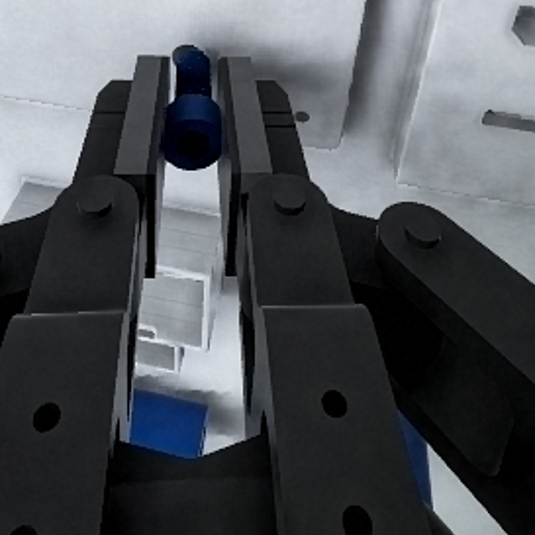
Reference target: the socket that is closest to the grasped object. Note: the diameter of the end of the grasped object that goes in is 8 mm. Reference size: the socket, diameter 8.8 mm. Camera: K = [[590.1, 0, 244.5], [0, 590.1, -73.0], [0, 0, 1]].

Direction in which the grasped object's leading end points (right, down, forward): [-0.08, -0.34, 0.94]
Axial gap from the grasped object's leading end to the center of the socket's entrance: 4.2 mm
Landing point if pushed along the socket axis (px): (197, 52)
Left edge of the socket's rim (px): (172, 53)
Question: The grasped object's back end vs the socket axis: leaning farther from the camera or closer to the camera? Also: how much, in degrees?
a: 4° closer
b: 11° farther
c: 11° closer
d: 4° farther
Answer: c
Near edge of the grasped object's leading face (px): (198, 49)
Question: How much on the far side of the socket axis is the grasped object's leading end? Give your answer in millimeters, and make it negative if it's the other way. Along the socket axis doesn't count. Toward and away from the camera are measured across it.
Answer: -2.9
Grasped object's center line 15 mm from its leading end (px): (193, 103)
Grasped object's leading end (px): (193, 64)
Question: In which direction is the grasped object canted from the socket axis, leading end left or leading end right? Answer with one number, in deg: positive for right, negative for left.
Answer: -10
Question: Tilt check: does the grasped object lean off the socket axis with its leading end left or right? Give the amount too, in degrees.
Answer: 10° left
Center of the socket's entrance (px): (189, 59)
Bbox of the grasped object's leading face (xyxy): [176, 49, 210, 78]
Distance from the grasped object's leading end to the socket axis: 3.2 mm
